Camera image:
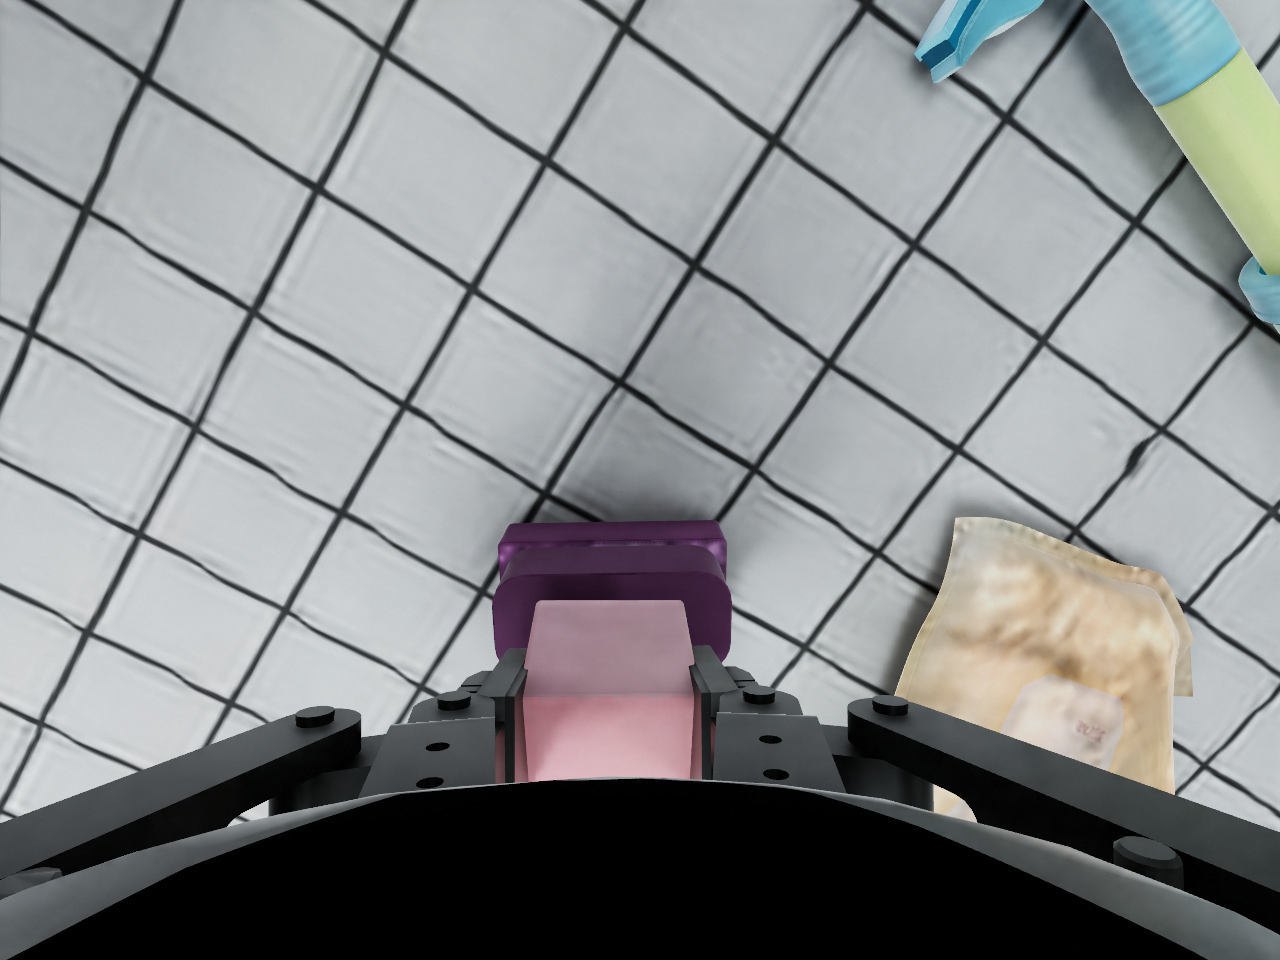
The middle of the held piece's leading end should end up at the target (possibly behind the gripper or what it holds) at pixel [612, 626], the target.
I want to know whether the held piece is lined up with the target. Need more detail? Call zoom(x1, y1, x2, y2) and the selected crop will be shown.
zoom(390, 420, 870, 900)
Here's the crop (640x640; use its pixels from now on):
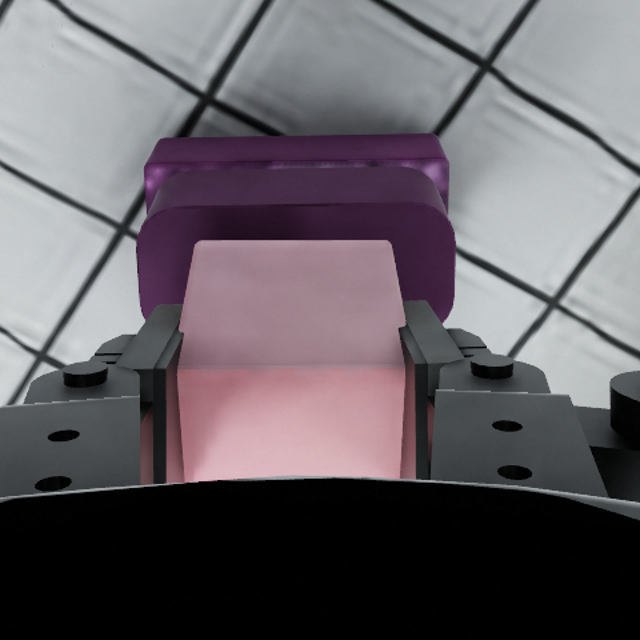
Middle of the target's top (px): [297, 274]
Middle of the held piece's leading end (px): [293, 316]
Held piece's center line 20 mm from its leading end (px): [292, 398]
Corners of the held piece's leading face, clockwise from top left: [194, 238], [391, 237], [383, 389], [201, 391]
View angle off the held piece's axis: 37 degrees
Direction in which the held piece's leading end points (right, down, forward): [-0.04, -0.37, 0.93]
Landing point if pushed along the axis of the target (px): [294, 282]
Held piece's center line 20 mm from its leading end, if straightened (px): [290, 383]

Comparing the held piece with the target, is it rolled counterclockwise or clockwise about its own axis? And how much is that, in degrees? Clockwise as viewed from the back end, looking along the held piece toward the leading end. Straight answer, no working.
1 degree clockwise

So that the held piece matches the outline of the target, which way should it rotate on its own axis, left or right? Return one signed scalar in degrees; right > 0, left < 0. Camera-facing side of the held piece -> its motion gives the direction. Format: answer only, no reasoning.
-1

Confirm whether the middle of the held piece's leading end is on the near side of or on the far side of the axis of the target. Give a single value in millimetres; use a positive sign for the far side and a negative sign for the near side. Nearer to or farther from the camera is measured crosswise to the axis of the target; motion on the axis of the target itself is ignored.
2

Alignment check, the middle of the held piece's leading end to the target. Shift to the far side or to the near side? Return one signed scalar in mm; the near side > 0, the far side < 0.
2

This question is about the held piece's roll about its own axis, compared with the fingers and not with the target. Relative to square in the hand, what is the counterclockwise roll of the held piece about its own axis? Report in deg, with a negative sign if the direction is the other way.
-1

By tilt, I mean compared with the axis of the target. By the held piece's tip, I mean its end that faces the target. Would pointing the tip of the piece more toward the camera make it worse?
Yes

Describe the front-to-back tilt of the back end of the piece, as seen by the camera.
Leaning away from the camera

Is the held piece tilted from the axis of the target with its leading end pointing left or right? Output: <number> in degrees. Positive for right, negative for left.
-1

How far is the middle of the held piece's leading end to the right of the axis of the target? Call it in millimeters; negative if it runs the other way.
0
